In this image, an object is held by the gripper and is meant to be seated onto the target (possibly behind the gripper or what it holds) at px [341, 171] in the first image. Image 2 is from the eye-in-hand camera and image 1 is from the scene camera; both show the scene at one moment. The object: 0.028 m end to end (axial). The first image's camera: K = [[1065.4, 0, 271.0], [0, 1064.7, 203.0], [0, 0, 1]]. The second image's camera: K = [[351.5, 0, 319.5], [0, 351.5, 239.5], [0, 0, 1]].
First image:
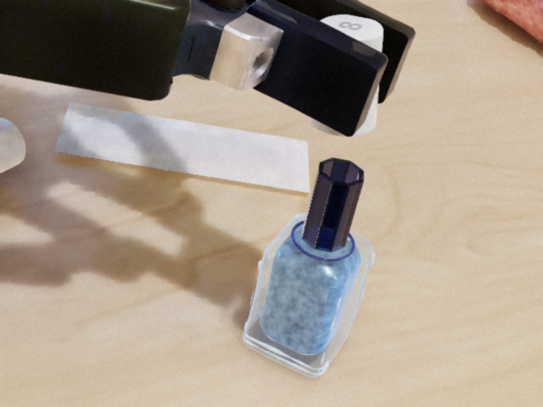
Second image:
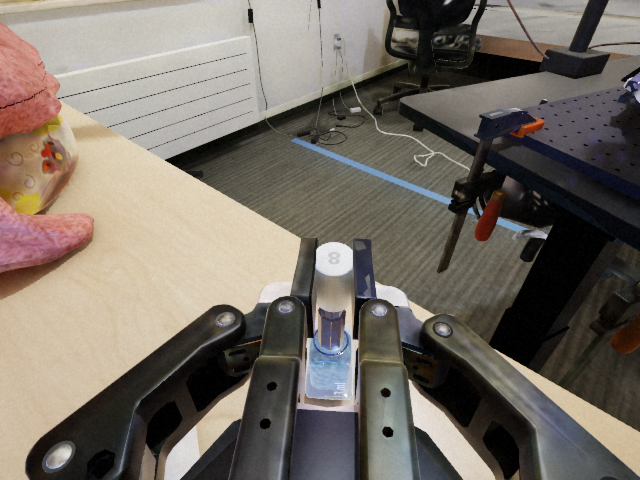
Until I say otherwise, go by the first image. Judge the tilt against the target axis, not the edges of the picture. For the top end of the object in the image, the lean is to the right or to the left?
left

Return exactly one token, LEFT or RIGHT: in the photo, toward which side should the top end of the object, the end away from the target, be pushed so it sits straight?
RIGHT

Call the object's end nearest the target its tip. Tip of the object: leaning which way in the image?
Right

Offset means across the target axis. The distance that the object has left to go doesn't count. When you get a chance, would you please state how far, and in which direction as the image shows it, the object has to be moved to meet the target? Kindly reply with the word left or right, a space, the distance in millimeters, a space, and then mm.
right 3.2 mm

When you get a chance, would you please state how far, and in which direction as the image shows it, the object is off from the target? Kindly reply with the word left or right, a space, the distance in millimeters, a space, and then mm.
left 3.2 mm

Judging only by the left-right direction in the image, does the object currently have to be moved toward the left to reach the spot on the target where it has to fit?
No

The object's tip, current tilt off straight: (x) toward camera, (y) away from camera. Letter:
x

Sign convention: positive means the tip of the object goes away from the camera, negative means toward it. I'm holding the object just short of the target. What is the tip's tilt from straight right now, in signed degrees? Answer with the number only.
-3

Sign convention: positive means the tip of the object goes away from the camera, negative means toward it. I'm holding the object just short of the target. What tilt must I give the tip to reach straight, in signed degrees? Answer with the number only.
3
